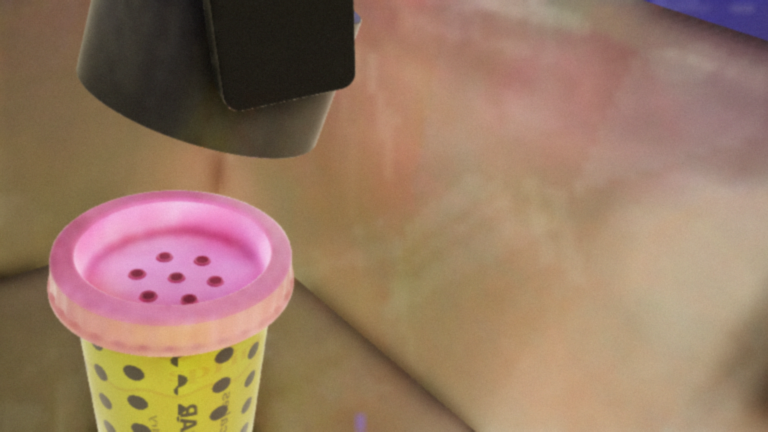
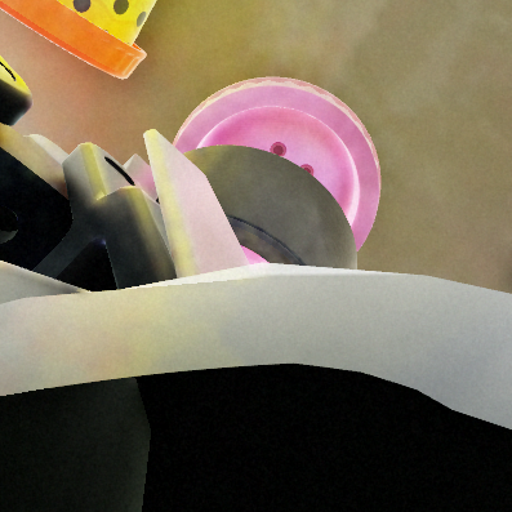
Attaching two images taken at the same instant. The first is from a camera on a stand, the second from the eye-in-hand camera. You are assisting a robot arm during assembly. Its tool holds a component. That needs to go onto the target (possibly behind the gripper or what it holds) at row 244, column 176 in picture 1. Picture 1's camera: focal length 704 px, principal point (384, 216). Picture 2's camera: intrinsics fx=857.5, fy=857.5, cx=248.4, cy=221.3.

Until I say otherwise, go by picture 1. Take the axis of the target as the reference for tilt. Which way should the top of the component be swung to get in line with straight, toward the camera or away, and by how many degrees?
Toward the camera, 3°

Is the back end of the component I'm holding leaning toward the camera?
No.

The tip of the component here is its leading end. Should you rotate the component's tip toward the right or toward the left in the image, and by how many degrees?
Toward the right, 15°

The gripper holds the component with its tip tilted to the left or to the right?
The tip is tilted to the left.

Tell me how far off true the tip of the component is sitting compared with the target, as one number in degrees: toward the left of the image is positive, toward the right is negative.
15°

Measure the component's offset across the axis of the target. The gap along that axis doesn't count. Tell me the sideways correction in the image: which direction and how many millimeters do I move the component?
Left, 5.3 mm
